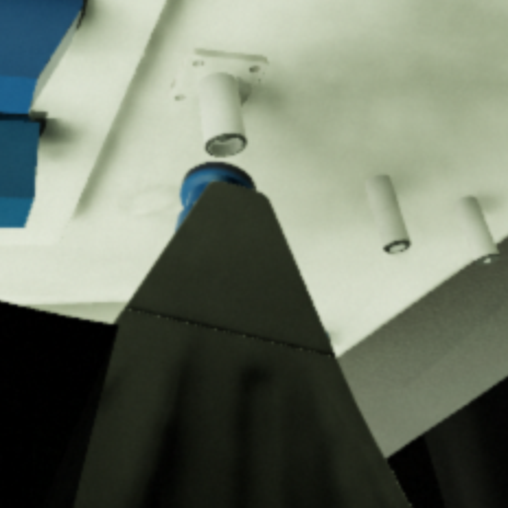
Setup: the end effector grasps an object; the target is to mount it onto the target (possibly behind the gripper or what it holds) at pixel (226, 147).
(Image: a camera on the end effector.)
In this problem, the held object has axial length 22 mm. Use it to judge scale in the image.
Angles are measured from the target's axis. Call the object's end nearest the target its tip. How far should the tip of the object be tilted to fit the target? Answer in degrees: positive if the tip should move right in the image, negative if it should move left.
-13°
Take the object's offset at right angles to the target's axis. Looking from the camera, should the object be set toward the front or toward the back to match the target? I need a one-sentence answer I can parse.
It should be set toward the front.
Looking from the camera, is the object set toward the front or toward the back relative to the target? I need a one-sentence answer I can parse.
It is set toward the back.
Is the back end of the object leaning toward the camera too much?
Yes
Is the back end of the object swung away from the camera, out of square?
No
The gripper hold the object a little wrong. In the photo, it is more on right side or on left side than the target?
Left side
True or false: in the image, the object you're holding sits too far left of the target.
True
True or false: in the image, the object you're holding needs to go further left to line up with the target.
False
